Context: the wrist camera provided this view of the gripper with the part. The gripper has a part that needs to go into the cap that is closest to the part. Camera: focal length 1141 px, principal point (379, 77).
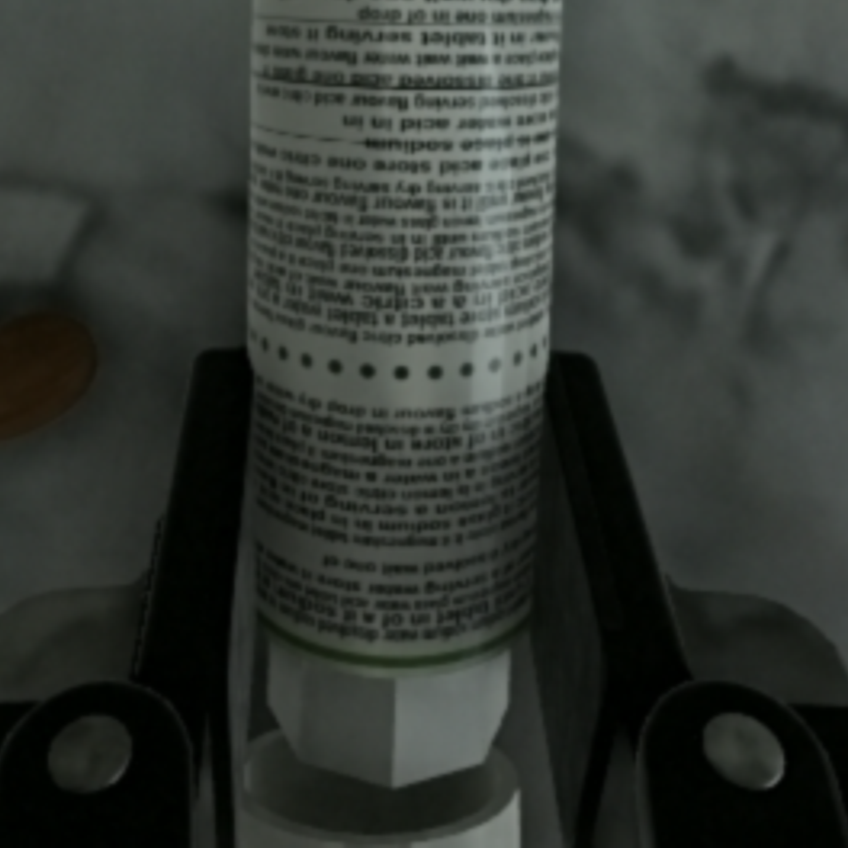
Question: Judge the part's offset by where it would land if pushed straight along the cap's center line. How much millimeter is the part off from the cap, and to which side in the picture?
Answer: 2 mm to the right
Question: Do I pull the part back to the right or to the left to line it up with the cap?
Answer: left
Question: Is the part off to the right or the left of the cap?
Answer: It's off to the right.
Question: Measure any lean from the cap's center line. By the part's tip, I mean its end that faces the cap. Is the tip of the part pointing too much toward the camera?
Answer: No
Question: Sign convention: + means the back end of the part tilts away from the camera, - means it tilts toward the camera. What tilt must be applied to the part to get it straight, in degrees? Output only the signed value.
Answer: +14
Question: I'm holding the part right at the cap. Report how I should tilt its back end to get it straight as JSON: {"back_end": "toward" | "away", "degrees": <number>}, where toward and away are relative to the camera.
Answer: {"back_end": "away", "degrees": 14}
